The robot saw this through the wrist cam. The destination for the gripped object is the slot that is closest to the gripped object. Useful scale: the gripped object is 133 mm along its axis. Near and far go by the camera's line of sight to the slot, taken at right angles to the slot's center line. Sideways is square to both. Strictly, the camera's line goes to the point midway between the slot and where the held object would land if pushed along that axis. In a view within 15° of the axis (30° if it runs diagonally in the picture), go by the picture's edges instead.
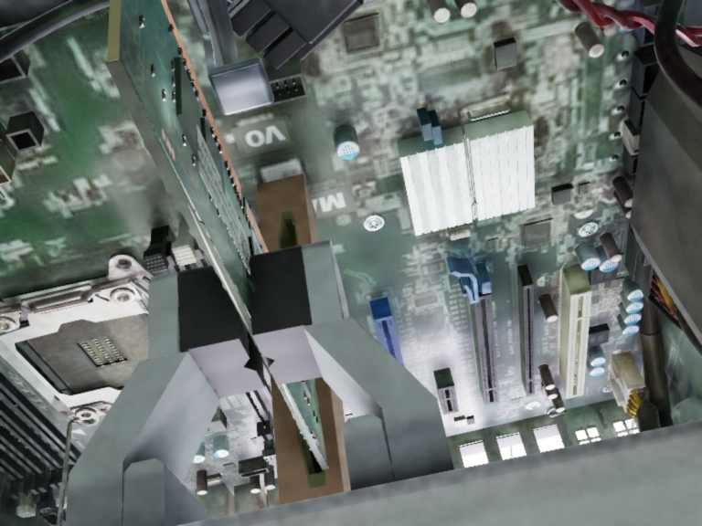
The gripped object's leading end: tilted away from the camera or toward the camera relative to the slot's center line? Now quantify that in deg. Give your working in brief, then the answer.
If it were straight, the gripped object would be seen about 32° from end-on
It's seen about 23° from end-on
Its tail end leans 32 - 23 = 9° toward the camera, so its leading end points away from the camera
=> away, 9 degrees
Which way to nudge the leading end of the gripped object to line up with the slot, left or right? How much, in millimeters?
left, 3.0 mm
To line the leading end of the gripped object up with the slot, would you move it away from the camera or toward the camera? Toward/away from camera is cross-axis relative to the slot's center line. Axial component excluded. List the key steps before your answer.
Leading end at (317, 411), slot at (306, 416)
Gap along the axis ≈ 4.5 mm
Pushed straight in, it lands at (321, 420)
Its miss has a component of 10.4 px toward the camera
Scale that way ≈ 3.3 px/mm
Offset = 10.4 / 3.3 = 3.2 mm
=> away
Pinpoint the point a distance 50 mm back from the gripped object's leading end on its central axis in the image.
(275, 320)
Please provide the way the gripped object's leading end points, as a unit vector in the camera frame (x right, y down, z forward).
[0.13, 0.53, 0.84]
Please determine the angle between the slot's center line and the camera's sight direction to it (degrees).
32 degrees
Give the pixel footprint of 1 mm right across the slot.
3.9
